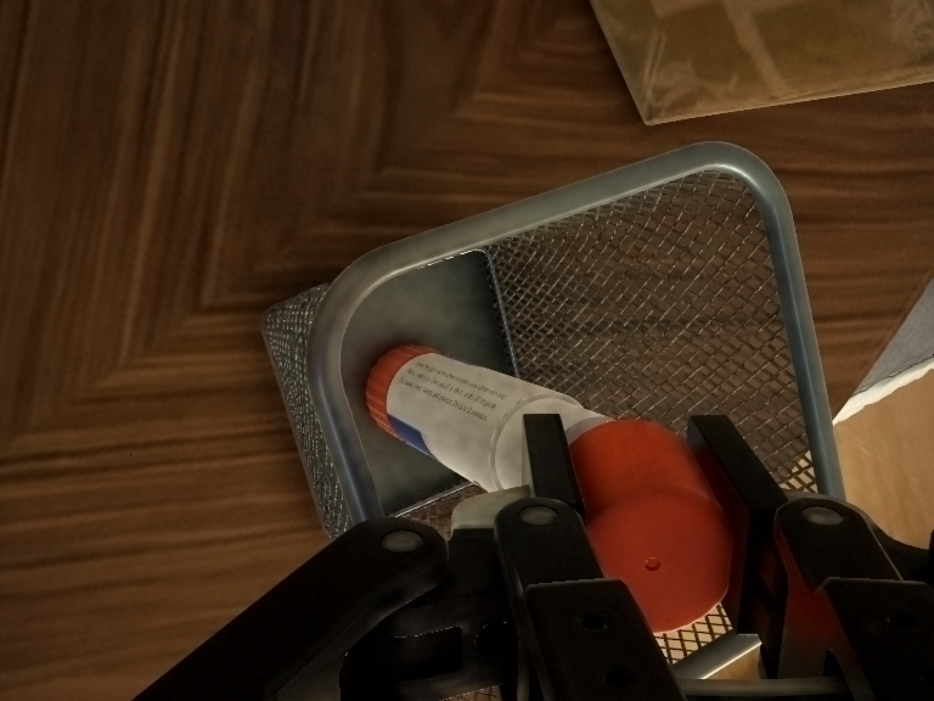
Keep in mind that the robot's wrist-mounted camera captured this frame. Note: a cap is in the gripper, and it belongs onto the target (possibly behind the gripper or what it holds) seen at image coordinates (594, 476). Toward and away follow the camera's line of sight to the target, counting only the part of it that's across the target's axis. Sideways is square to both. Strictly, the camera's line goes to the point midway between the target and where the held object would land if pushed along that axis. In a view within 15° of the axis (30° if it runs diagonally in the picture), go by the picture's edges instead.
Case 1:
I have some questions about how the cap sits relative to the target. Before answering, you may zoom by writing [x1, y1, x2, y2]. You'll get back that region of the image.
[510, 310, 890, 690]
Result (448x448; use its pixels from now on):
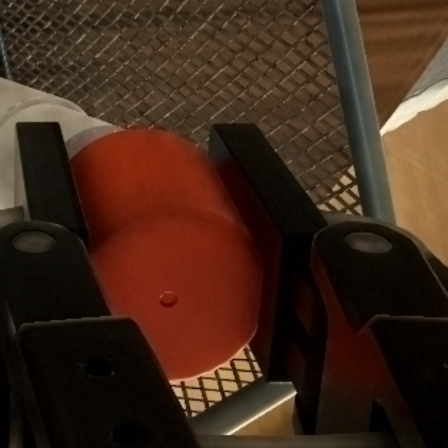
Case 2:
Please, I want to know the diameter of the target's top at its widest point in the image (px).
142
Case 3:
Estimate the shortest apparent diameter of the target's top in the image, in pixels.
116
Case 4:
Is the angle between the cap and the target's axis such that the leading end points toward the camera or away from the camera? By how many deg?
18 deg away
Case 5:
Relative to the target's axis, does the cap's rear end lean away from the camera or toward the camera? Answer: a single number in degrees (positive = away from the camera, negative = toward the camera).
-18
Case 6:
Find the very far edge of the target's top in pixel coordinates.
(151, 219)
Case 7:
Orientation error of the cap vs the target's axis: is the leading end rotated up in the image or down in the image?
up
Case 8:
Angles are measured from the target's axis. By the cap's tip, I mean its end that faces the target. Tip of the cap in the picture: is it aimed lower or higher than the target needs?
higher
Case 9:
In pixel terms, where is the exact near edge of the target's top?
(44, 170)
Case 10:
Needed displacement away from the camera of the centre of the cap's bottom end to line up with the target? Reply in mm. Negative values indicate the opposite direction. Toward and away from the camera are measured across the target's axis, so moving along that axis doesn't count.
+0.4
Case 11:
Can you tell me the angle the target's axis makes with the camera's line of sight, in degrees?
36
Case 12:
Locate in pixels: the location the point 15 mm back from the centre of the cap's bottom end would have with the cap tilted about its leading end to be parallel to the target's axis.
(198, 236)
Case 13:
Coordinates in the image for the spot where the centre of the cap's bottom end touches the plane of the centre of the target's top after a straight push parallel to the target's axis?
(99, 191)
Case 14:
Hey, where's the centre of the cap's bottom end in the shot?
(136, 208)
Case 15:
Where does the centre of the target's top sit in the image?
(99, 195)
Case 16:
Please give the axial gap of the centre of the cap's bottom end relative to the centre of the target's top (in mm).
10.6
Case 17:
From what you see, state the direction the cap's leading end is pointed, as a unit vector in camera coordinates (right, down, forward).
[0.00, -0.32, 0.95]
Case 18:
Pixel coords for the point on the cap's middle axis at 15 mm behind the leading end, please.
(154, 258)
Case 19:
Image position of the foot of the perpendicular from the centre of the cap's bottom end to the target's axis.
(137, 212)
